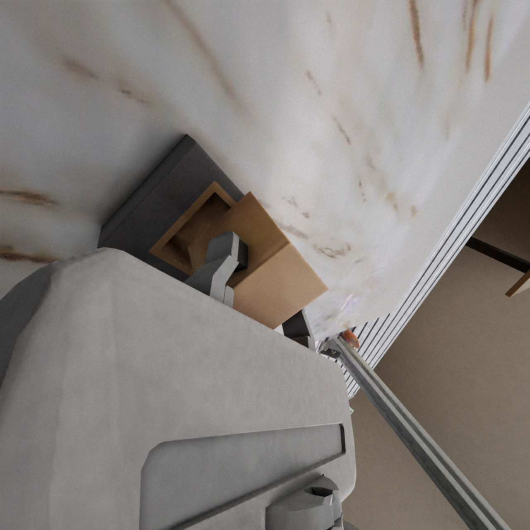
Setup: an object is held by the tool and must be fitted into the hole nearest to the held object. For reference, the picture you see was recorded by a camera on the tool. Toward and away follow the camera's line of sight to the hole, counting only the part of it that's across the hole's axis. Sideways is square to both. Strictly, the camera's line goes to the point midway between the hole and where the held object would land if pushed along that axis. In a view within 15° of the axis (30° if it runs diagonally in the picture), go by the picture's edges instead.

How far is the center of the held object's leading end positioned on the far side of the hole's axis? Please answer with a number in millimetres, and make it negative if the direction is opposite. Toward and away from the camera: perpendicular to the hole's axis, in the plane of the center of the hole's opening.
-1
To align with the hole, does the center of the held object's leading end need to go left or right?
left
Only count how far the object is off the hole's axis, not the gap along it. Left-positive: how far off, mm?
-19 mm
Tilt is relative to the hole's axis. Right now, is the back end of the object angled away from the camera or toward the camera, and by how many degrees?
Away from the camera, 2 degrees
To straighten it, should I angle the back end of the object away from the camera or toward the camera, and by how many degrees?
Toward the camera, 2 degrees
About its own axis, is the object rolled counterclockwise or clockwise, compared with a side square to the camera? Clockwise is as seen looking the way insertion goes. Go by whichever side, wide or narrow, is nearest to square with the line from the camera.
counterclockwise
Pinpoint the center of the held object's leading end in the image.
(243, 243)
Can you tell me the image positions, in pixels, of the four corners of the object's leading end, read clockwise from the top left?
(186, 247), (249, 190), (290, 240), (238, 282)
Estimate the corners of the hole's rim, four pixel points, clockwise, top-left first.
(215, 191), (262, 238), (215, 283), (158, 250)
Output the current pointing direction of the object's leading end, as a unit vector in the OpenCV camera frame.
[-0.36, -0.63, 0.69]
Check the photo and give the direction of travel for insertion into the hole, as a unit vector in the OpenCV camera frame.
[-0.43, -0.56, 0.71]
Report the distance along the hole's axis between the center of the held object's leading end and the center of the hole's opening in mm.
21 mm
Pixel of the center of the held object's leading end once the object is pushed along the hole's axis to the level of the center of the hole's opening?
(234, 231)
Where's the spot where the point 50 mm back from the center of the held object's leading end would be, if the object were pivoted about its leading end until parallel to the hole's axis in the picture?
(271, 282)
